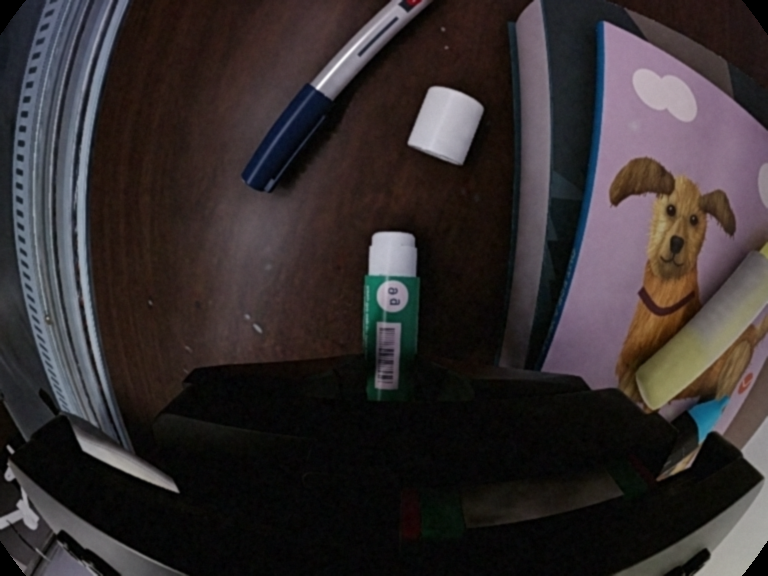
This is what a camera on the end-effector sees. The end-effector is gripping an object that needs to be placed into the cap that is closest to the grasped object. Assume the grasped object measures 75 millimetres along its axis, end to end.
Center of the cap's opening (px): [434, 154]
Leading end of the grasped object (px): [393, 234]
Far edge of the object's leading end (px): [395, 237]
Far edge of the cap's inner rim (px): [434, 155]
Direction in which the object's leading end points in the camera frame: [0.04, -1.00, -0.03]
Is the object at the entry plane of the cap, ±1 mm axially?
No
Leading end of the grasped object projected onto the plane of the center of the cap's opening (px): [425, 151]
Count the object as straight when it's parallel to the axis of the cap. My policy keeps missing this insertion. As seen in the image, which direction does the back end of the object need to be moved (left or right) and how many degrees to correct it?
Left, 19 degrees
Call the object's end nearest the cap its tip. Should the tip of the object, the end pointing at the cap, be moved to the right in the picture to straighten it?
Yes
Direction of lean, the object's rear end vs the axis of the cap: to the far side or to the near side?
Near side
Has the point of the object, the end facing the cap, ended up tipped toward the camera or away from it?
Away from it
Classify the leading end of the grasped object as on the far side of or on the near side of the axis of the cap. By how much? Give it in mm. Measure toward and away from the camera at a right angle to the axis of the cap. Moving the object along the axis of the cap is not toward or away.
Hard to tell from this view: probably between 3.0 mm to the near side and 21.0 mm to the far side. I'd look again from closer, or from another side.
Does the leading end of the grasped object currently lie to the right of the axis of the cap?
No
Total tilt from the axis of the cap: 28°
